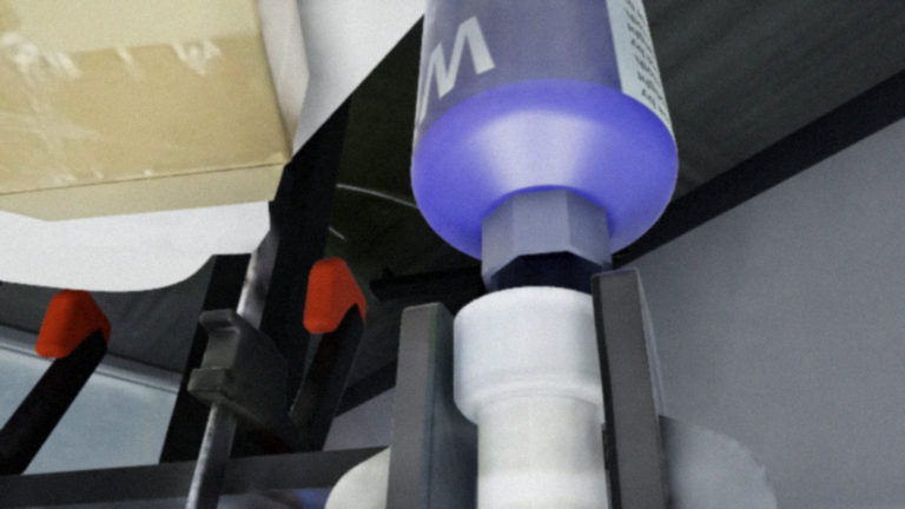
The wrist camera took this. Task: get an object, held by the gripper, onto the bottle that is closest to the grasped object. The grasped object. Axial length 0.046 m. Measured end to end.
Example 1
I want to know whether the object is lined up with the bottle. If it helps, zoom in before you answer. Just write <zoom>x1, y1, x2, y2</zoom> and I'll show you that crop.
<zoom>320, 49, 780, 509</zoom>
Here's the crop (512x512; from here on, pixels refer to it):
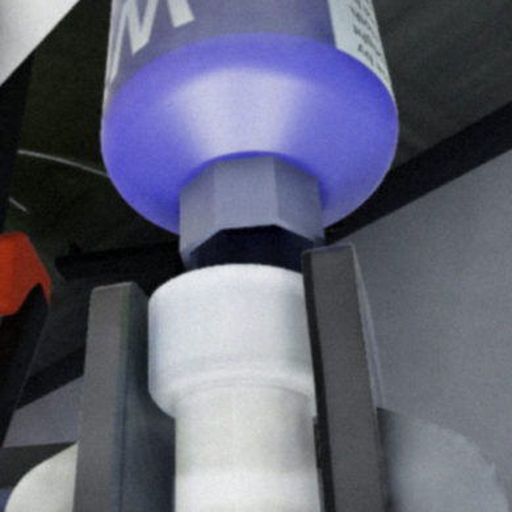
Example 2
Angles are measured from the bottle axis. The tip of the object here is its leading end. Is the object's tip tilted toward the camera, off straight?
Yes.
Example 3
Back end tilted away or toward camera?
away
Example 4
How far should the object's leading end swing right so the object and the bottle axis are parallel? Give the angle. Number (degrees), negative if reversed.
0
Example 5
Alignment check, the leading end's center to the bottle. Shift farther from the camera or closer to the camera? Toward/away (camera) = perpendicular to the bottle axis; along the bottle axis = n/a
closer
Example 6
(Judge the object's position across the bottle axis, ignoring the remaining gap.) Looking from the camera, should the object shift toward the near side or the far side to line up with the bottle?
Near side
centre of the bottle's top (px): (253, 261)
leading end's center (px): (238, 308)
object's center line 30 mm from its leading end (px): (247, 505)
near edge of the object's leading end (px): (235, 262)
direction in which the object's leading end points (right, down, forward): [0.03, -0.84, 0.54]
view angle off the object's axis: 63°
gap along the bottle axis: 5.0 mm
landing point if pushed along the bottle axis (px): (237, 281)
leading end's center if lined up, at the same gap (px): (255, 289)
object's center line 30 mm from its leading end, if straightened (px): (247, 503)
